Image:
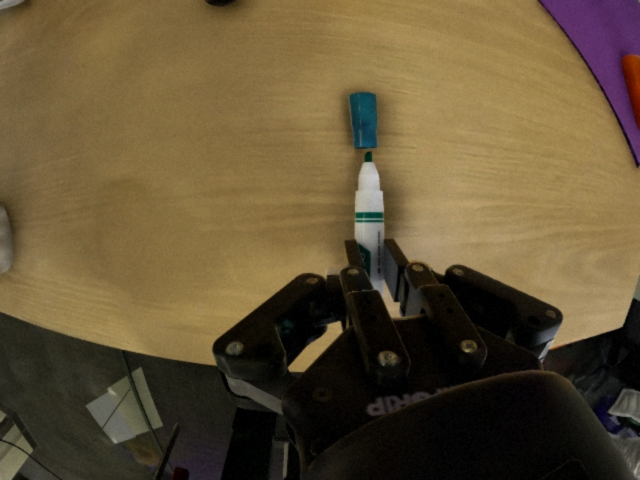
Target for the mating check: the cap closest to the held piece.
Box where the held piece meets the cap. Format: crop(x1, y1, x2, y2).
crop(330, 110, 430, 210)
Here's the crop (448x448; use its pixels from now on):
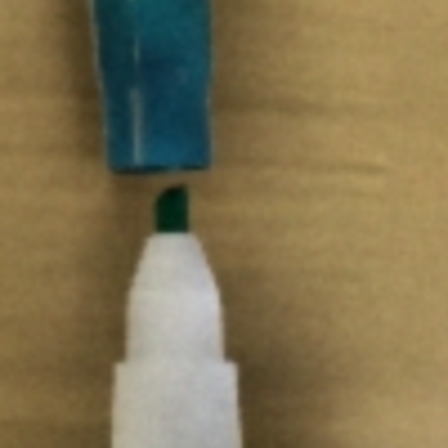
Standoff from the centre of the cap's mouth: 2.2 mm
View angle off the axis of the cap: 86°
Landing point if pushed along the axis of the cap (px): (172, 167)
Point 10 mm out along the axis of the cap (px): (164, 242)
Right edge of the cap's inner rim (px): (208, 167)
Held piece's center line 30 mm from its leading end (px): (178, 406)
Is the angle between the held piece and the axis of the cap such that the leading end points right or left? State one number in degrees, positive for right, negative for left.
1
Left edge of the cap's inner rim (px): (111, 171)
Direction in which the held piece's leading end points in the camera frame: [-0.01, -1.00, -0.07]
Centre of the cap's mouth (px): (160, 169)
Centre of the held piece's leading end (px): (173, 183)
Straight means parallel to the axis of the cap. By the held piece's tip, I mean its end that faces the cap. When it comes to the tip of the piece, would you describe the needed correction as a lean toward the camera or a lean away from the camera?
Toward
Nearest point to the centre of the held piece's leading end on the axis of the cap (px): (161, 185)
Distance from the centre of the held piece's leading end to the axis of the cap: 2.3 mm
